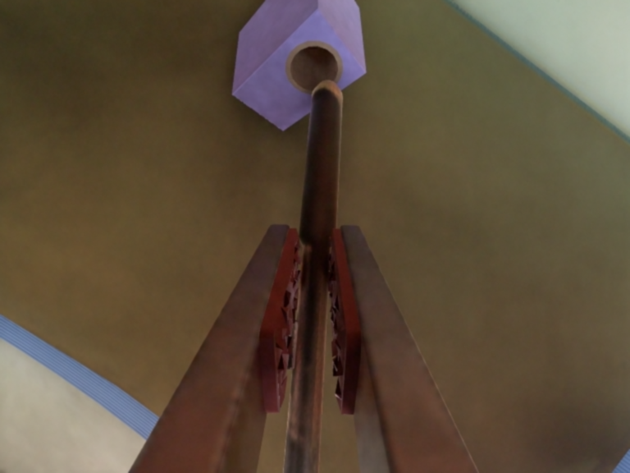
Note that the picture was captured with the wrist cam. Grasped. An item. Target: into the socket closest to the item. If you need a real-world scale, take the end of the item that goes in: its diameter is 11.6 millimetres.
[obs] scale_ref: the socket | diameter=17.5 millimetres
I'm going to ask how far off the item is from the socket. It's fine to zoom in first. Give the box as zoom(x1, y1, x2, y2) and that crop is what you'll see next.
zoom(240, 0, 410, 170)
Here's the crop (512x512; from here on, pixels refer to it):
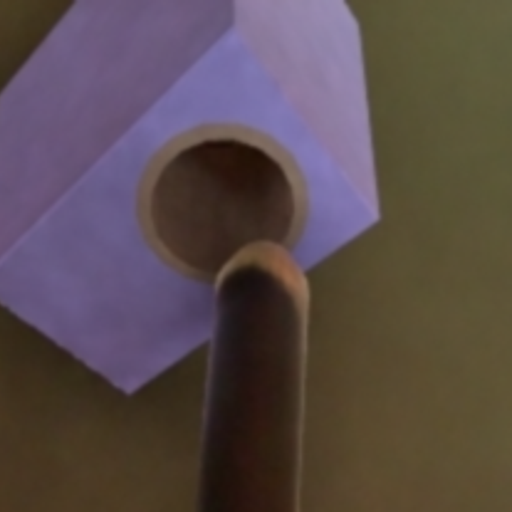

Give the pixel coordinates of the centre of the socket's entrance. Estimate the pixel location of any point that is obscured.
(222, 212)

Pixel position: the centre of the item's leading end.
(263, 267)

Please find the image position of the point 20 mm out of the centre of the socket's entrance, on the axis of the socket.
(225, 341)

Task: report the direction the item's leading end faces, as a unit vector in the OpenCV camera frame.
[0.07, -0.94, 0.32]

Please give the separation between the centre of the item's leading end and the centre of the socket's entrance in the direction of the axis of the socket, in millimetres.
3.3 mm

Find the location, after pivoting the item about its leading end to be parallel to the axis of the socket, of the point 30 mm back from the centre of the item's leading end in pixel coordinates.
(271, 467)

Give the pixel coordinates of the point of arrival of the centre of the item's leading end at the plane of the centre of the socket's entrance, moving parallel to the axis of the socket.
(262, 248)

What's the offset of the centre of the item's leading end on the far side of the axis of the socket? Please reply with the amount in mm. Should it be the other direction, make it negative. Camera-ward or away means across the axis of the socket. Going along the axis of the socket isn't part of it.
5.3

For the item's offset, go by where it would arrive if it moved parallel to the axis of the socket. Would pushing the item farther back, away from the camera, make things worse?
Yes

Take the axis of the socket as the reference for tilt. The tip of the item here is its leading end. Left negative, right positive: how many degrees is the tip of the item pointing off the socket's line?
5°

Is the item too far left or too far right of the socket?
right

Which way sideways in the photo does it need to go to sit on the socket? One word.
left
